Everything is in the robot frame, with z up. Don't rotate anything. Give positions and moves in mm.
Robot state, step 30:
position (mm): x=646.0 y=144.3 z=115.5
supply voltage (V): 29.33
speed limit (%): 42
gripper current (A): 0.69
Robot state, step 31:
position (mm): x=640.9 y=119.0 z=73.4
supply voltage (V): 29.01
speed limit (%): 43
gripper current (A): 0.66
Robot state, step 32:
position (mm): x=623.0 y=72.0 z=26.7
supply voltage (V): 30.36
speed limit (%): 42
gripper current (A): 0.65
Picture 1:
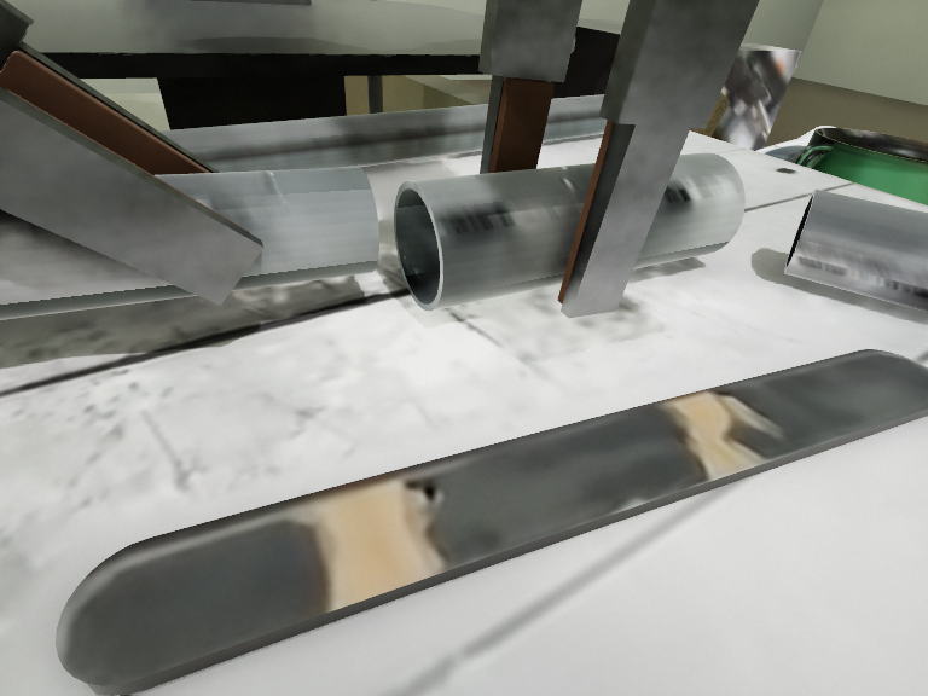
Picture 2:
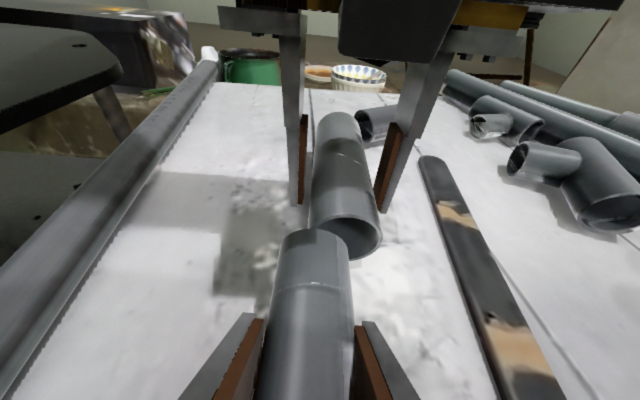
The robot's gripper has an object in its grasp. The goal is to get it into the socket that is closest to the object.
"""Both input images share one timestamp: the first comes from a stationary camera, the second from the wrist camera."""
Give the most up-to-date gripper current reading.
0.65 A
